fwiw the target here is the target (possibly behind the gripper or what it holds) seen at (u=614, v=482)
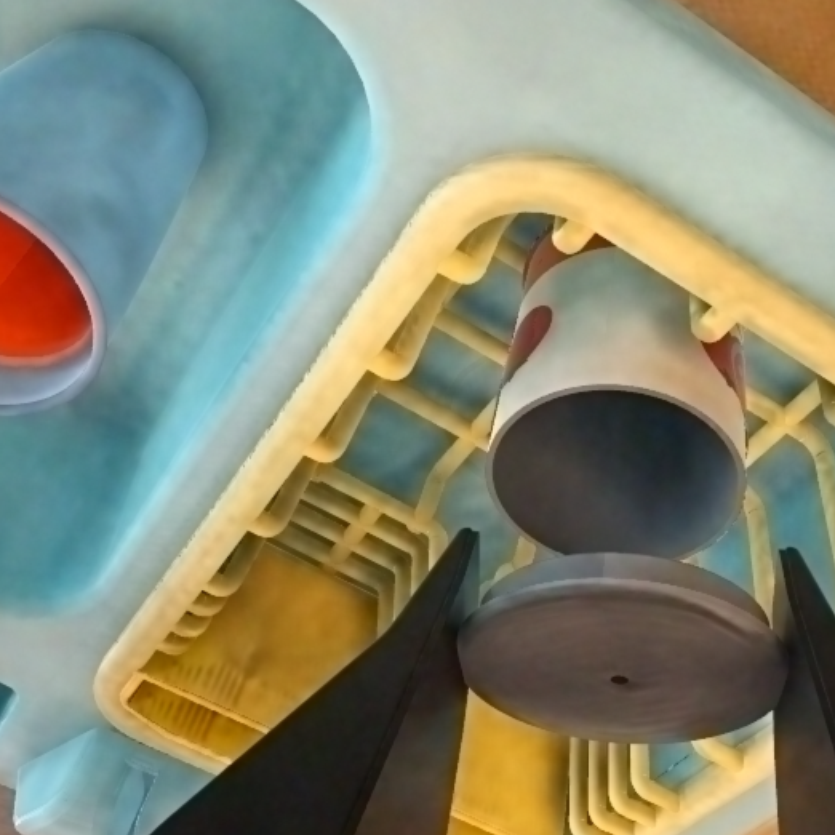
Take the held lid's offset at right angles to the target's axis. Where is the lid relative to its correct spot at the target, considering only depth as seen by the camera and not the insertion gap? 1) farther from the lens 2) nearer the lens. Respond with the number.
2
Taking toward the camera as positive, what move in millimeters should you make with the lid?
-7 mm
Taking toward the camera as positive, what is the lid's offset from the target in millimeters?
7 mm
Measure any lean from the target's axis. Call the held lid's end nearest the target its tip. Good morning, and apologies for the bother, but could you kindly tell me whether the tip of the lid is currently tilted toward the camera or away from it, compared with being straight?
Toward
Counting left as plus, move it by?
3 mm
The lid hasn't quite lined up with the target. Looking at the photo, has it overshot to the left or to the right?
It has overshot to the right.
